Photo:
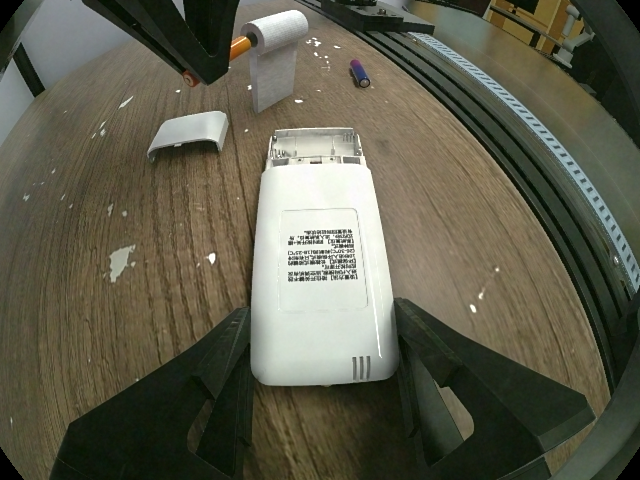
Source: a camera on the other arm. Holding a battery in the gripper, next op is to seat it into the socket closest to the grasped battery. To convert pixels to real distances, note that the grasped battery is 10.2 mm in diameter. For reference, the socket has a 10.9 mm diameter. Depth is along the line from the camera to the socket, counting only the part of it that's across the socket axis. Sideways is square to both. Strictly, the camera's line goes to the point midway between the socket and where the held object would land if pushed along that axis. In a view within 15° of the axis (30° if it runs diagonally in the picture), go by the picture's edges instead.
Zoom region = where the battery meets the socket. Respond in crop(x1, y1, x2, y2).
crop(180, 0, 280, 100)
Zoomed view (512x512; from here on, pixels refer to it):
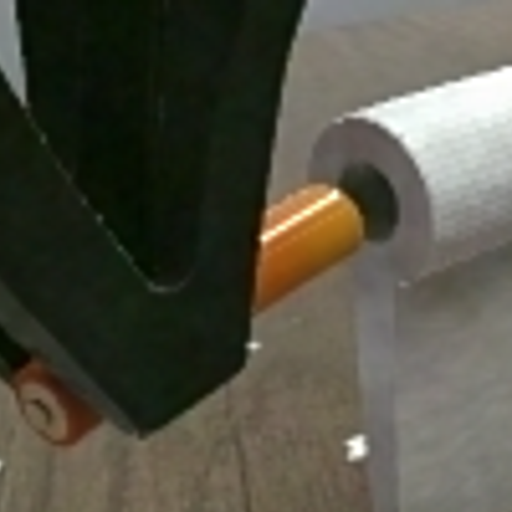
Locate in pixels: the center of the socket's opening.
(367, 202)
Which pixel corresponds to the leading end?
(333, 220)
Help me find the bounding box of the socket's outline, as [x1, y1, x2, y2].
[338, 161, 398, 242]
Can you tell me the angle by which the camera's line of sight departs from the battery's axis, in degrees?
51°
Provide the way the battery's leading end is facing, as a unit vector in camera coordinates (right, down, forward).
[0.52, -0.78, 0.34]
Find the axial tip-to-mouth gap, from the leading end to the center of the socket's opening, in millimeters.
5 mm
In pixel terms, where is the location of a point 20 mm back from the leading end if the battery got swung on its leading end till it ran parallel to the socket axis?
(191, 281)
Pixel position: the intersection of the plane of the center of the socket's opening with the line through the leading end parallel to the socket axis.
(368, 206)
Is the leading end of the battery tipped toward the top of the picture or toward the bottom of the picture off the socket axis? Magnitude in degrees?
Up, 7°
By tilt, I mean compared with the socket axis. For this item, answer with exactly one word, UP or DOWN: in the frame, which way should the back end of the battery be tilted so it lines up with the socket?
UP
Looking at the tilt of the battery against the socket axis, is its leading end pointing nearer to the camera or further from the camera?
Further
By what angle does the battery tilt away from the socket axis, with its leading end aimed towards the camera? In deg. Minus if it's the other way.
-5
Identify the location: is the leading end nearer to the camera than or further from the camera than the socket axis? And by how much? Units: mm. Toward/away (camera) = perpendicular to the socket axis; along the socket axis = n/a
0 mm
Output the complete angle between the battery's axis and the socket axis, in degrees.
9°
